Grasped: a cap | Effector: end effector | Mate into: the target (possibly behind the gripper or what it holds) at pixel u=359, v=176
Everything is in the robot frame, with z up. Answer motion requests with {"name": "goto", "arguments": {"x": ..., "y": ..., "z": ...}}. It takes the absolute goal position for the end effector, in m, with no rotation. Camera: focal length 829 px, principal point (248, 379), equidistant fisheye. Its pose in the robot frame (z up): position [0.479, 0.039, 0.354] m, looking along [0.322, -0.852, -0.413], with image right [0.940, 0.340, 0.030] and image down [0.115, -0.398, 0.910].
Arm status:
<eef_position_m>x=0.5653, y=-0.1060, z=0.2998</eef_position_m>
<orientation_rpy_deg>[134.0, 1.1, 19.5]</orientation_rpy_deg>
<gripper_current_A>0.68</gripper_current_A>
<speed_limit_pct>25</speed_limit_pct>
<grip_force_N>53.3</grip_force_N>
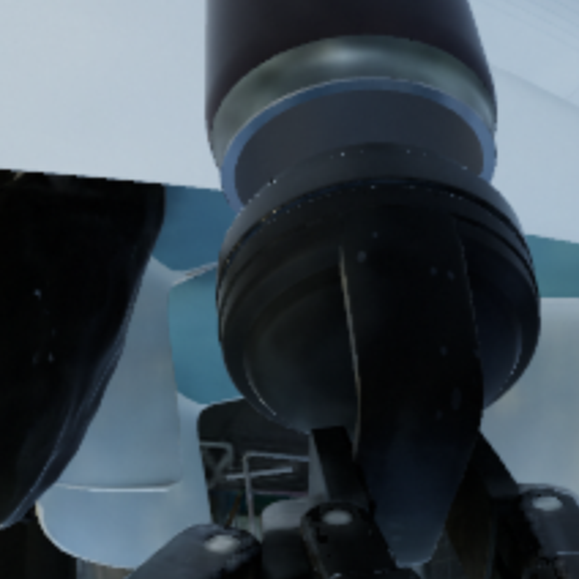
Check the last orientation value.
[134.0, 1.1, 19.5]

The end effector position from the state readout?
x=0.5653, y=-0.1060, z=0.2998

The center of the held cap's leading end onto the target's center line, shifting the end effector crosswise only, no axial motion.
{"name": "goto", "arguments": {"x": 0.5680, "y": -0.1108, "z": 0.2998}}

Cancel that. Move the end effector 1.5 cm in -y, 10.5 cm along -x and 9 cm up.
{"name": "goto", "arguments": {"x": 0.4603, "y": -0.1210, "z": 0.3898}}
